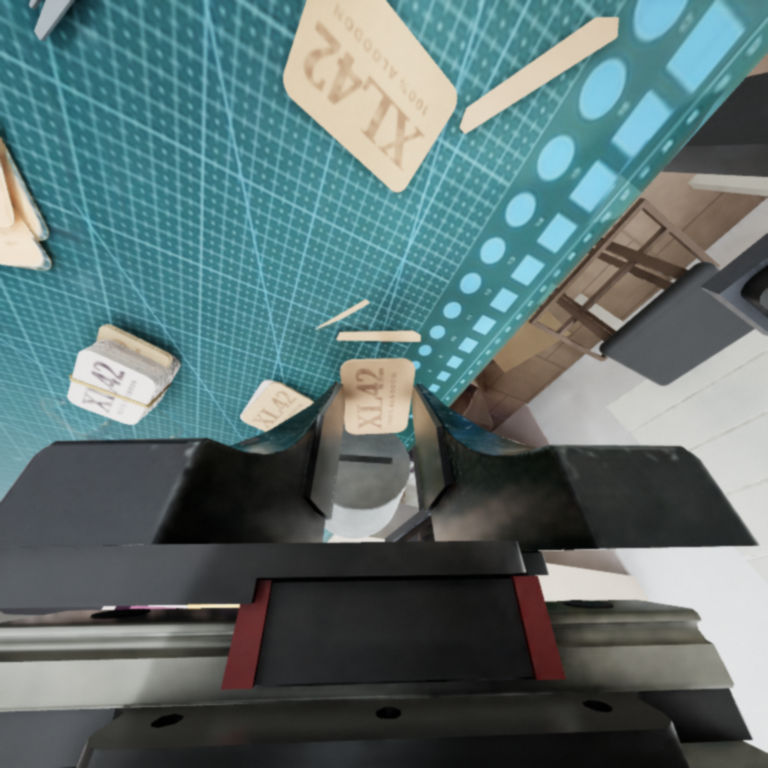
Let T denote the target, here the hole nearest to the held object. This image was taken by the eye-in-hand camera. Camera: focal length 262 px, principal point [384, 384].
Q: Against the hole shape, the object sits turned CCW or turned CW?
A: CCW

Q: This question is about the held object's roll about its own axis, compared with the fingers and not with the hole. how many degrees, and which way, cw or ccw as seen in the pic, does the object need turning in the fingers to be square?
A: 4° cw

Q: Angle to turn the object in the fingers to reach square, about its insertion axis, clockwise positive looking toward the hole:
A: +4°

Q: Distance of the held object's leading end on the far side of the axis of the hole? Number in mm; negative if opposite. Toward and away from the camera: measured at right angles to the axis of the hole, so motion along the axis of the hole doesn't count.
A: +11

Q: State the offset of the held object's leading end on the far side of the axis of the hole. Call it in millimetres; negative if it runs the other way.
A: +11

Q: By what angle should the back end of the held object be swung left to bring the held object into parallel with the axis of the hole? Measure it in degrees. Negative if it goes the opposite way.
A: -7

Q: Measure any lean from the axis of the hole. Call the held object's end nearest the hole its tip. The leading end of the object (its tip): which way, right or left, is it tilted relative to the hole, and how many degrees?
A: Right, 7°
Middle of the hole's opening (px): [361, 458]
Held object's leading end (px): [376, 432]
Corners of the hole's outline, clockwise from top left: [328, 453], [392, 457], [392, 464], [327, 460]
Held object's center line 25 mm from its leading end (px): [377, 406]
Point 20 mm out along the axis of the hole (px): [364, 440]
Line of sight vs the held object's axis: 39°
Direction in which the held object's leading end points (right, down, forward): [-0.04, 0.76, 0.65]
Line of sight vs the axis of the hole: 33°
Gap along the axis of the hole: 17 mm
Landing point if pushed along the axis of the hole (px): [373, 447]
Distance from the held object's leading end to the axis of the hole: 13 mm
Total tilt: 7°
